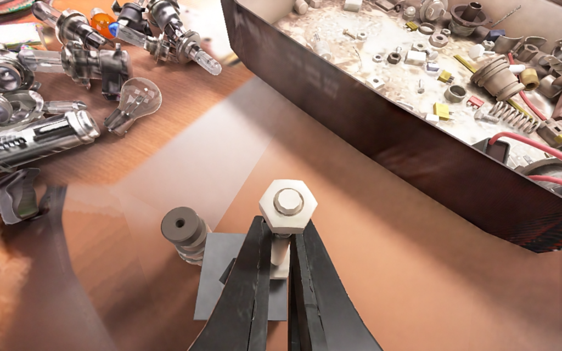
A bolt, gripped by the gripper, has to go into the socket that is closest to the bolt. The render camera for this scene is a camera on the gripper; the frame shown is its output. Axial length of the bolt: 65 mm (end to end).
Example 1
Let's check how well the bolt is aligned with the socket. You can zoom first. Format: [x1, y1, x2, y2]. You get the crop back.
[170, 141, 380, 351]
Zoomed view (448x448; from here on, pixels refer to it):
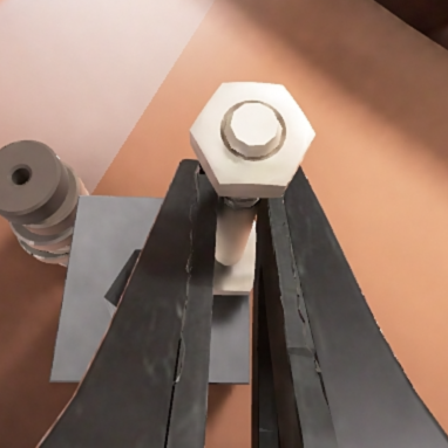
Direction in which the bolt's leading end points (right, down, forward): [-0.06, 0.49, 0.87]
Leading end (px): [227, 256]
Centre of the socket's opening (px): [156, 298]
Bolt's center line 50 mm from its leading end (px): [244, 175]
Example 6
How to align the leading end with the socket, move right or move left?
Left
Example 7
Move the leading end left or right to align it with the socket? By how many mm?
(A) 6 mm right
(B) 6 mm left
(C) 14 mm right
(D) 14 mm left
D
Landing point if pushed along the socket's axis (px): [227, 257]
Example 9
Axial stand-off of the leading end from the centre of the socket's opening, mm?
Can't tell exactly when looking along the axis: about 0 to 6 mm. A side view would settle it.
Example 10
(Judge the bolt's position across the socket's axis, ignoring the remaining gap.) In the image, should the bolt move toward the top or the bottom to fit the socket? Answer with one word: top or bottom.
bottom
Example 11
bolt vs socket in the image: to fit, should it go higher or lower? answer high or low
low
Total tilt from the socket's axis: 0°
